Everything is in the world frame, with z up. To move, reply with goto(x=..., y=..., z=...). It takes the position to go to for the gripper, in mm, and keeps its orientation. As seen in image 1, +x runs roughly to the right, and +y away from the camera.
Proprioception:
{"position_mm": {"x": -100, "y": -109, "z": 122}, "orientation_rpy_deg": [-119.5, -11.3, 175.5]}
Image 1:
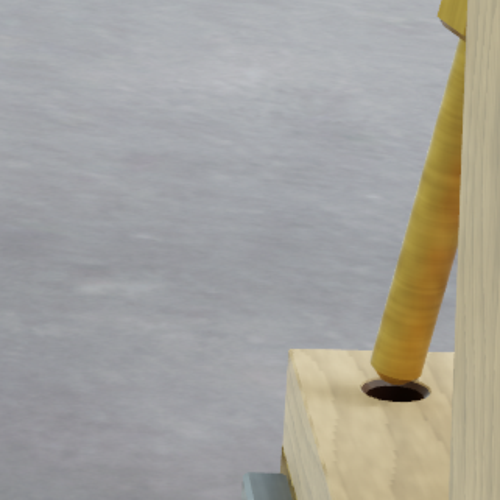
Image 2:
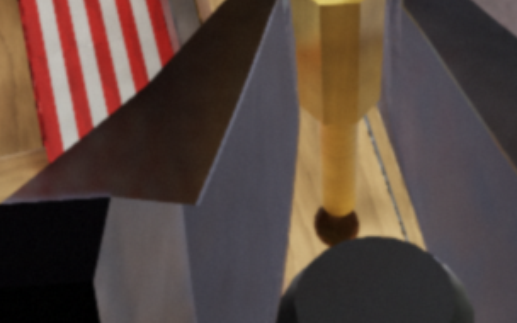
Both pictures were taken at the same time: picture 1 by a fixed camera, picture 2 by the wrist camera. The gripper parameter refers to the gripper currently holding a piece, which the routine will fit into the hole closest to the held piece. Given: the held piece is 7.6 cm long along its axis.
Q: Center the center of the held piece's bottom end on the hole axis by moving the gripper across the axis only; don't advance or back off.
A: goto(x=-100, y=-106, z=122)
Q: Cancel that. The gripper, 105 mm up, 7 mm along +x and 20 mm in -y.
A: goto(x=-93, y=-129, z=227)
